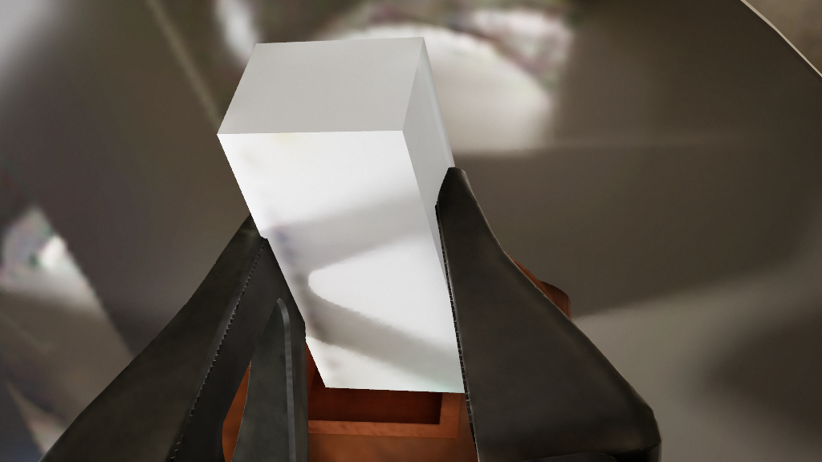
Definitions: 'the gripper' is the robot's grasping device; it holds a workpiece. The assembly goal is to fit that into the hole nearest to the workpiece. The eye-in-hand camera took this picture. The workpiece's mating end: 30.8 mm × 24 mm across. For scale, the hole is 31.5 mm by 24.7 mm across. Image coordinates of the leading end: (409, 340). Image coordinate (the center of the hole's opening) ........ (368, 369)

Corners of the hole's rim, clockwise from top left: (304, 319), (450, 322), (439, 424), (280, 419)
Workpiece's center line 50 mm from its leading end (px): (364, 159)
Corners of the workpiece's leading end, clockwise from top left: (348, 294), (488, 296), (477, 393), (325, 387)
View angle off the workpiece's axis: 38 deg
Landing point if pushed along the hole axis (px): (410, 346)
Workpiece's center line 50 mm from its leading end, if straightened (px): (372, 160)
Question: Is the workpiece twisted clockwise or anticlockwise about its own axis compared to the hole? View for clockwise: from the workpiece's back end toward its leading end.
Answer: Clockwise
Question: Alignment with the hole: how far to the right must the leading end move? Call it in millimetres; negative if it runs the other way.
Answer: -9.4
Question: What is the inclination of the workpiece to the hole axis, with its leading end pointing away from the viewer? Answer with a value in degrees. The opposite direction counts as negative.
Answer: -1
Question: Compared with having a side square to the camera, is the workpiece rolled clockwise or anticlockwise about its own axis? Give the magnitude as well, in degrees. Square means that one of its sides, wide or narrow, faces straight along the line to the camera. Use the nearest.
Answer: Clockwise, 19 deg
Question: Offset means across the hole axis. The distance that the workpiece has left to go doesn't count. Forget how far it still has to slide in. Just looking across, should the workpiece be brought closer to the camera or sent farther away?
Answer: closer
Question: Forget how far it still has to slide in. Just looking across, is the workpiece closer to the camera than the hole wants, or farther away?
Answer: farther away
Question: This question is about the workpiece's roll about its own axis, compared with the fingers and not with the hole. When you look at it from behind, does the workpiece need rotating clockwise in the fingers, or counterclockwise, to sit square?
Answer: counterclockwise
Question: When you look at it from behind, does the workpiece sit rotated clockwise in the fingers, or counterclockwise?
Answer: clockwise
